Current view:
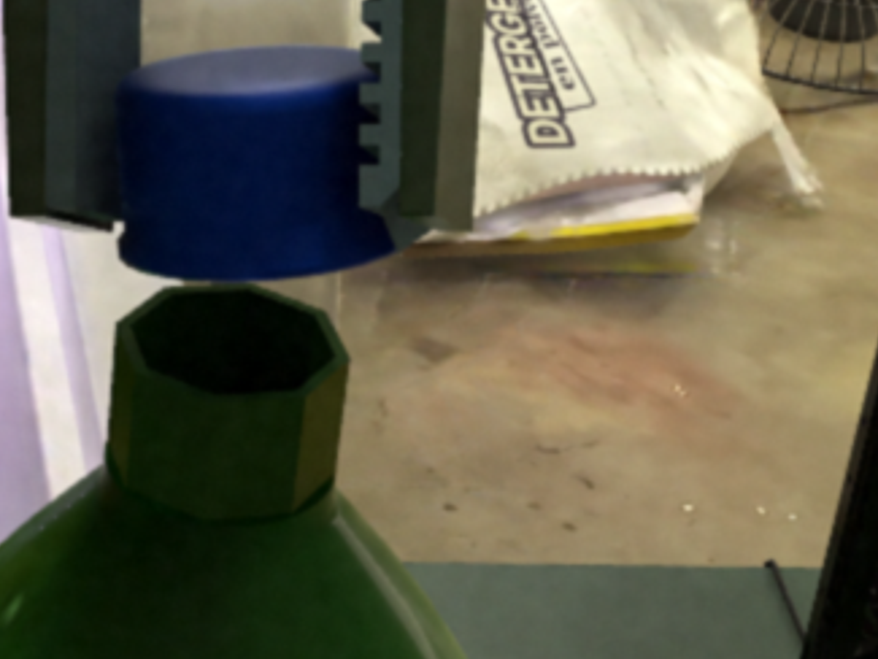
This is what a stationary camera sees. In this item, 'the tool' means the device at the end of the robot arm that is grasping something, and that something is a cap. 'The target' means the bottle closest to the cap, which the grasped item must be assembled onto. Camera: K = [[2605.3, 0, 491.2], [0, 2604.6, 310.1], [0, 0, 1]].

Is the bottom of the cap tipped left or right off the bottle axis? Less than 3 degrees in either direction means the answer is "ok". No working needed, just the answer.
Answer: Right

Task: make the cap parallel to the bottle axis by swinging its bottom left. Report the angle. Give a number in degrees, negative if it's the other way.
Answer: 10

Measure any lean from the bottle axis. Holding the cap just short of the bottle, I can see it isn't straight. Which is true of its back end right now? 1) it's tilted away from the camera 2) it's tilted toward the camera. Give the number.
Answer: 1

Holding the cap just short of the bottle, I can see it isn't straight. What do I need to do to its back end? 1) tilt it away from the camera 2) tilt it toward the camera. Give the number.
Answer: 2

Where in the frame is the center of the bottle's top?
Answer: (232, 340)

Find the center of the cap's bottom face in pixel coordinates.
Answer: (268, 241)

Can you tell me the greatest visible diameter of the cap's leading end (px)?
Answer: 301 px

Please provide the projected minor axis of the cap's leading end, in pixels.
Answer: 76 px

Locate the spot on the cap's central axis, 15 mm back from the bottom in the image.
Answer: (257, 101)

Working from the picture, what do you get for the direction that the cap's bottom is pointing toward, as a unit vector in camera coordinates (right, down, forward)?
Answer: [0.05, 0.96, 0.28]

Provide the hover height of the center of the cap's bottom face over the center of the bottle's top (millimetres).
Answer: 12.2 mm

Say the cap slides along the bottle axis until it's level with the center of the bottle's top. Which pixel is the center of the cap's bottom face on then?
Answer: (257, 339)

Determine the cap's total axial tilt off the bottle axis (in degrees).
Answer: 18 degrees
